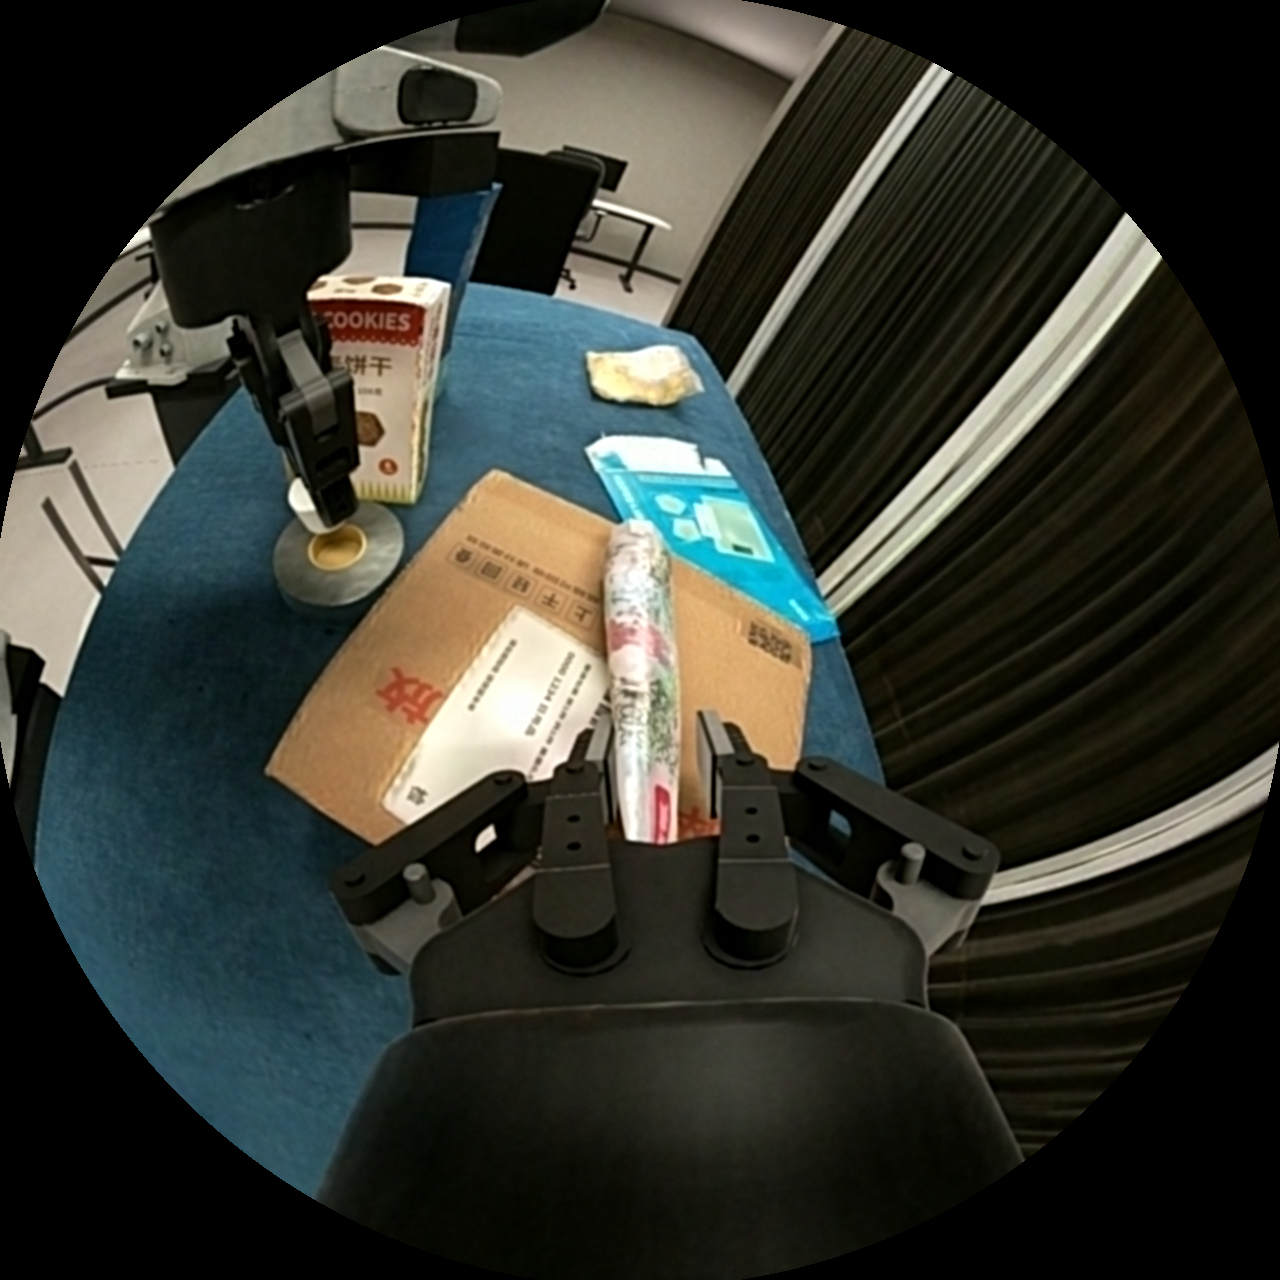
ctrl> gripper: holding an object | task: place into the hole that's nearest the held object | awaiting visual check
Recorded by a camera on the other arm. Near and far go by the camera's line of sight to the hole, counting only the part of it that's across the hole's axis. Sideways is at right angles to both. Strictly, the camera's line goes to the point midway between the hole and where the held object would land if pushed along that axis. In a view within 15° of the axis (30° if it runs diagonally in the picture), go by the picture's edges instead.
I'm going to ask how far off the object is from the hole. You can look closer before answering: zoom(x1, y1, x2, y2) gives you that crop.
zoom(290, 500, 410, 620)
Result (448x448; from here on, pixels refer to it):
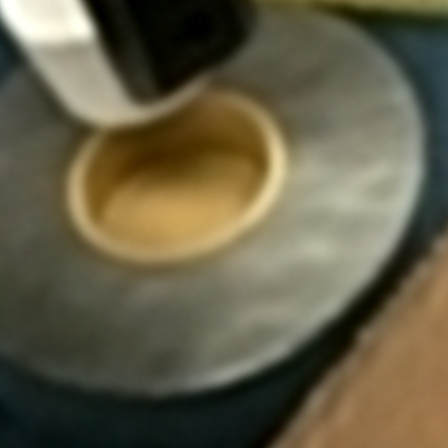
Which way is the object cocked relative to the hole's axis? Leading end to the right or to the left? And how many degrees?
12 degrees right
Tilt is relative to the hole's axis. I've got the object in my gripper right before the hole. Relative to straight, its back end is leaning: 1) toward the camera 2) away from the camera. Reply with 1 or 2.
1
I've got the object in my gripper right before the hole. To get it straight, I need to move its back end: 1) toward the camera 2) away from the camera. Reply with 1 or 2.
2
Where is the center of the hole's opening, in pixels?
[175, 171]
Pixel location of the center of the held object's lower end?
[144, 43]
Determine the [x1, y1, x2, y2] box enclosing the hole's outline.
[78, 95, 272, 253]
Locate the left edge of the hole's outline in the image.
[79, 201]
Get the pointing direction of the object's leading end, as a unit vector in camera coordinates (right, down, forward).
[-0.23, 0.36, 0.90]
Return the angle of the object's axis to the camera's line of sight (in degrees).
45
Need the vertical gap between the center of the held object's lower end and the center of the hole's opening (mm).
27
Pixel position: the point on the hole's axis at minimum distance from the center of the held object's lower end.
[150, 52]
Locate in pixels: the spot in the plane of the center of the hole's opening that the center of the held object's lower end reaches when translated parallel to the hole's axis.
[169, 162]
